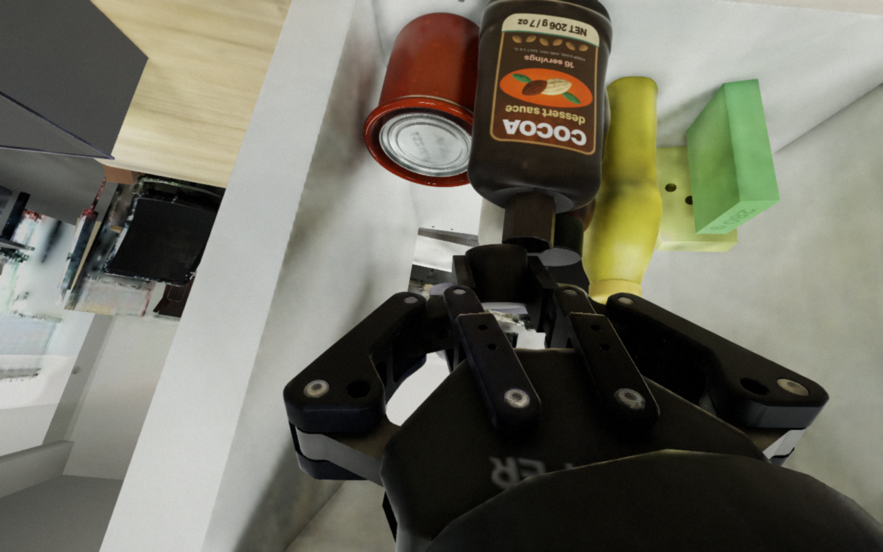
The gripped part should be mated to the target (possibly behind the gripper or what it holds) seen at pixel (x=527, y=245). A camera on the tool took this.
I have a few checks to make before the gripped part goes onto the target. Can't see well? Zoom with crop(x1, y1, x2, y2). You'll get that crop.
crop(410, 200, 590, 380)
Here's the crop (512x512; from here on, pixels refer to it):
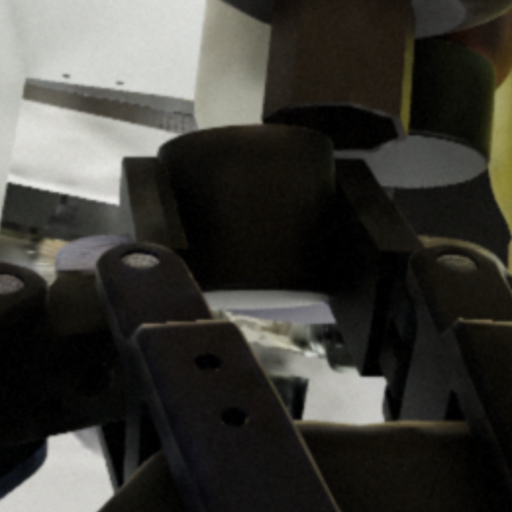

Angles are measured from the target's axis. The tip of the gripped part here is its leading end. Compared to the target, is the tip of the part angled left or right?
Left.

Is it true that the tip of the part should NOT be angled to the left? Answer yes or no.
yes

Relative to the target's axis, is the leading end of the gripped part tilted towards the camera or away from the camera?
Towards

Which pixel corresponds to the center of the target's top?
(333, 129)

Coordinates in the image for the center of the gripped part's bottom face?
(243, 148)

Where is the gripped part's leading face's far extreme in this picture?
(244, 170)

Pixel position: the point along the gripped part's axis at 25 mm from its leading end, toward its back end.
(247, 292)

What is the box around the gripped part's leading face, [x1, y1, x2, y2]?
[157, 123, 333, 170]

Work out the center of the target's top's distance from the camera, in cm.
17.3 cm

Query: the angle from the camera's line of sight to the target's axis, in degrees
69°

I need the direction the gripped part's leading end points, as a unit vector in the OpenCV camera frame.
[0.01, -0.98, 0.20]

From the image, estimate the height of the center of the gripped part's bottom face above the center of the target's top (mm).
5.8 mm

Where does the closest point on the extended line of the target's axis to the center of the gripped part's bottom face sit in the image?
(330, 160)

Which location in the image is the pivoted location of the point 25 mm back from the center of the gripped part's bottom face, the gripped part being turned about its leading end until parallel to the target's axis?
(228, 289)

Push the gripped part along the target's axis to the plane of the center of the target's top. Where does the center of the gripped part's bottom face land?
(247, 117)
